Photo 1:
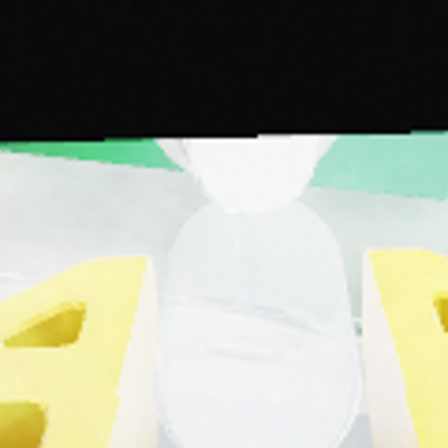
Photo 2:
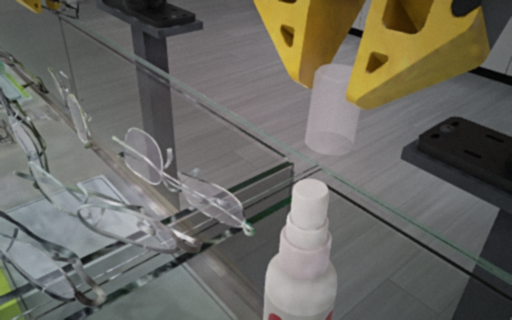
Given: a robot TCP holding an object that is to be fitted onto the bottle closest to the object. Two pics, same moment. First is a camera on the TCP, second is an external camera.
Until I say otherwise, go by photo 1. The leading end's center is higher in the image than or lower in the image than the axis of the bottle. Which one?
Lower

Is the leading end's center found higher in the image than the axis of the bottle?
No

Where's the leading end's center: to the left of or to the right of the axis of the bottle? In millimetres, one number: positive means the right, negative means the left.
0.0

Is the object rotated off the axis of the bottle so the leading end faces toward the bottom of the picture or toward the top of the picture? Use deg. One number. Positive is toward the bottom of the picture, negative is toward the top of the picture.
-3

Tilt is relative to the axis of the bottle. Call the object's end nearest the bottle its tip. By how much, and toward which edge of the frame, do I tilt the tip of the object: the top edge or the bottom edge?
3° toward the bottom edge
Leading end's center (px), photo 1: [254, 277]
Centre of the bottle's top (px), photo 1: [253, 157]
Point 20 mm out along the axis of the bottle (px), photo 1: [255, 208]
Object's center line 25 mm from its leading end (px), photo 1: [257, 393]
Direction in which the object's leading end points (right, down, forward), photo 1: [-0.02, -0.16, 0.99]
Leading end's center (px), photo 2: [328, 142]
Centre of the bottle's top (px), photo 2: [311, 188]
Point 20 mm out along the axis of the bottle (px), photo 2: [317, 138]
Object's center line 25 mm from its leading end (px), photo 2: [341, 71]
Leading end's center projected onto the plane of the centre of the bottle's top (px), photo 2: [323, 178]
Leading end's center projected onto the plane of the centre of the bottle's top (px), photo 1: [253, 233]

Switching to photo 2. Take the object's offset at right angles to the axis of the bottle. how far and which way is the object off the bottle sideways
3.8 mm right

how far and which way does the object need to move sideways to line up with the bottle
3.8 mm left
